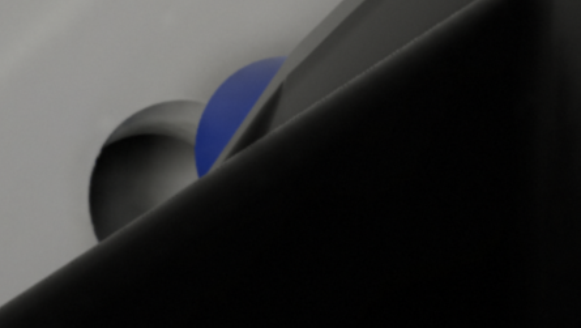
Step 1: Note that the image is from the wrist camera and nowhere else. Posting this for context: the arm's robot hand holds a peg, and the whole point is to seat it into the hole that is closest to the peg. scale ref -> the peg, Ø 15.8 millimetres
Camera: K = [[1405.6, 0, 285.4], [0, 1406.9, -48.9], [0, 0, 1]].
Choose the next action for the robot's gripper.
Tilt the peg's rear end 14° toward the top of the picture, pivoting on its leading end. Shift the peg 7.0 mm left and 3.7 mm toward the bottom of the picture. Then guide it straight in.
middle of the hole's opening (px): (189, 197)
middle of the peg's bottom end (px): (284, 149)
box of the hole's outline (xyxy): [90, 101, 283, 299]
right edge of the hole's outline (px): (284, 203)
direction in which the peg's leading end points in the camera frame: [-0.29, 0.10, 0.95]
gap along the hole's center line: 4.8 mm
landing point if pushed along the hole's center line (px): (267, 160)
